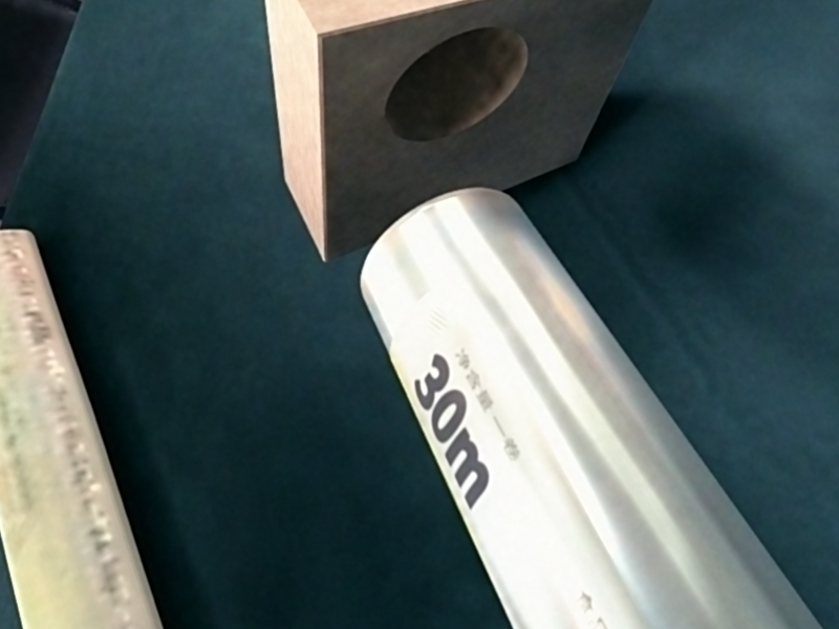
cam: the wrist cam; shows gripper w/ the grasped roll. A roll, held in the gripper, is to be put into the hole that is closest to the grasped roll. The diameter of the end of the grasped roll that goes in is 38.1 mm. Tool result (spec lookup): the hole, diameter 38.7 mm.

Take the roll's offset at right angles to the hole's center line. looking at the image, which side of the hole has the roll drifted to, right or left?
left
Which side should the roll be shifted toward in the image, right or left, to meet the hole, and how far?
Right, 22.6 mm
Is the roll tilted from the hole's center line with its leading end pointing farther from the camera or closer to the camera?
Farther
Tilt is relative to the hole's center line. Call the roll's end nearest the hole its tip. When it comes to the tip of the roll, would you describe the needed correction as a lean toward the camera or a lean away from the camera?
Toward
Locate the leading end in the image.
(441, 246)
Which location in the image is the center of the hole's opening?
(459, 87)
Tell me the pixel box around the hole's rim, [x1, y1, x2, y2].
[384, 27, 527, 141]
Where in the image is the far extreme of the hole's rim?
(475, 123)
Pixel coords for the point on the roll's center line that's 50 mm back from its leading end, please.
(563, 456)
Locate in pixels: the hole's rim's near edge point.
(438, 43)
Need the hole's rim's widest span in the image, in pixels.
161 px
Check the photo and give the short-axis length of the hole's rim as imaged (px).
87 px
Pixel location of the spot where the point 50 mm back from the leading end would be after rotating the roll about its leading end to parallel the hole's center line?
(566, 464)
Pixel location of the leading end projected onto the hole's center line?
(528, 190)
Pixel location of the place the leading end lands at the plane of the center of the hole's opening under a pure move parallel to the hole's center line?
(378, 138)
